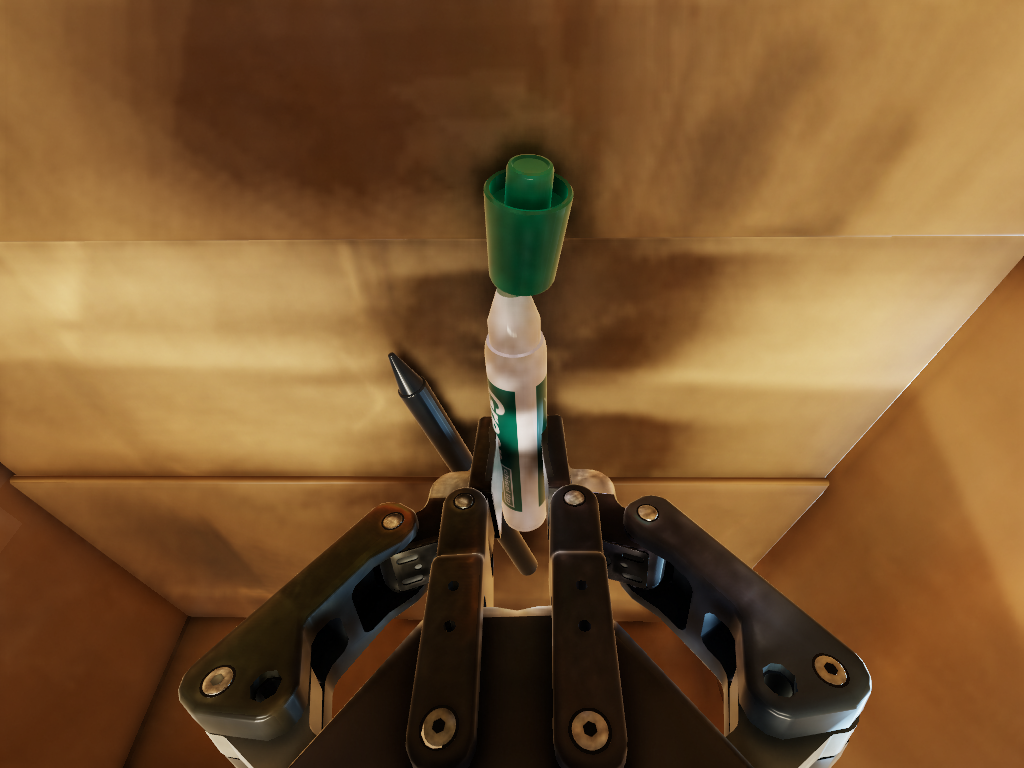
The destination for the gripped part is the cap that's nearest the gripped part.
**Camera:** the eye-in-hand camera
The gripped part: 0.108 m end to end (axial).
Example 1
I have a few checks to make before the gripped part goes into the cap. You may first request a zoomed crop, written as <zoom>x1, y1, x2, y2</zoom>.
<zoom>390, 210, 620, 440</zoom>
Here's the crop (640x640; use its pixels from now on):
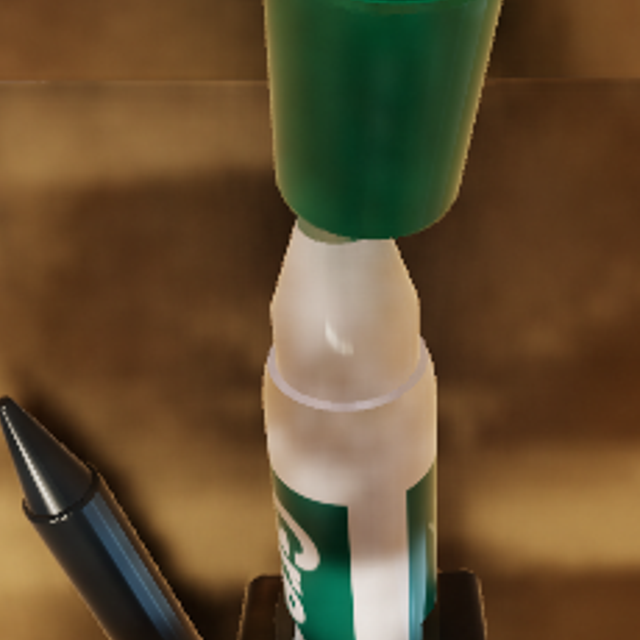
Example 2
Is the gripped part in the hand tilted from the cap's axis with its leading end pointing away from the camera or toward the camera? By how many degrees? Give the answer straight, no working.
Away, 5°
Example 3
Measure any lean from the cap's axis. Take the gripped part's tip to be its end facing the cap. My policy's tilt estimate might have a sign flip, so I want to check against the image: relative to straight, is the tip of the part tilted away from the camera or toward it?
The tip is tilted away from the camera.
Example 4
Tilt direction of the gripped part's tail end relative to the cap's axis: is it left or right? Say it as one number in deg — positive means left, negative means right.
-6
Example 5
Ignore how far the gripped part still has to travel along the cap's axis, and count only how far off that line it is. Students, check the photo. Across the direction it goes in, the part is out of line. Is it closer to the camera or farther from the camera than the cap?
Farther
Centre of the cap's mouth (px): (367, 182)
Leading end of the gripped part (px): (339, 218)
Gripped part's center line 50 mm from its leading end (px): (360, 578)
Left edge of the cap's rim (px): (284, 176)
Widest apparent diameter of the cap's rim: 166 px
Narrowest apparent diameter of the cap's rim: 103 px
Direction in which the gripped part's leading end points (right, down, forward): [-0.05, -0.71, -0.70]
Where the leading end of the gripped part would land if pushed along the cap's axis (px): (342, 170)
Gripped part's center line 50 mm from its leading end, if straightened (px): (319, 549)
